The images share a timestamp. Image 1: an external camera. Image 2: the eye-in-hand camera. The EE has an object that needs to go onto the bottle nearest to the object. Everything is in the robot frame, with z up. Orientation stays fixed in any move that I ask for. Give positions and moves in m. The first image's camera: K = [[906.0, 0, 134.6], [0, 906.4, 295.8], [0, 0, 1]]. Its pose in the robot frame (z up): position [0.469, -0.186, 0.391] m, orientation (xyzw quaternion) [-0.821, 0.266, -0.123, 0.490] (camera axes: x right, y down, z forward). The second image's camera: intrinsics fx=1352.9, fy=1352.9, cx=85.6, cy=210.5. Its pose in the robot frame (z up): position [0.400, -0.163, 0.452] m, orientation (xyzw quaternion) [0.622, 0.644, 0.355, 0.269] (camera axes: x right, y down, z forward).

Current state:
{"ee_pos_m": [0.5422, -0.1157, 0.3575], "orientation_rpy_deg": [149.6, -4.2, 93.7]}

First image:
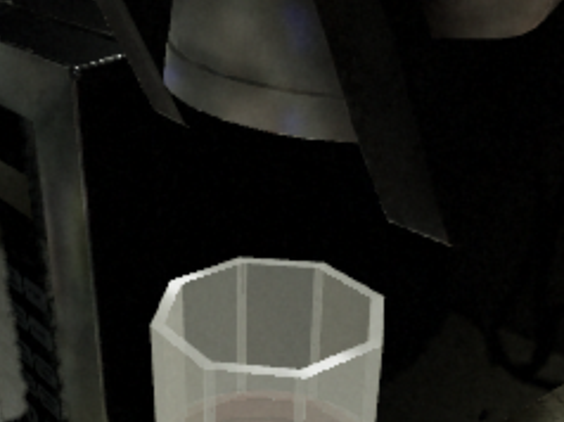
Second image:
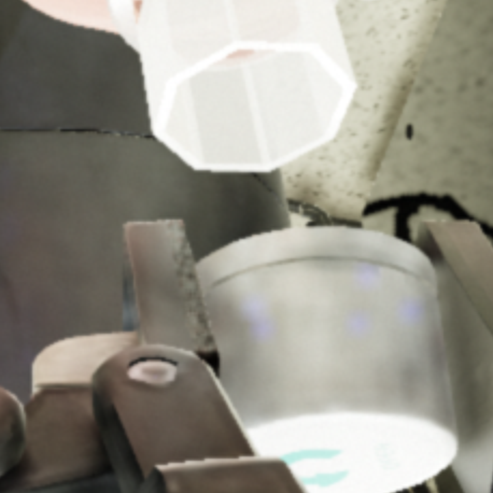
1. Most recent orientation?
[149.6, -4.2, 93.7]
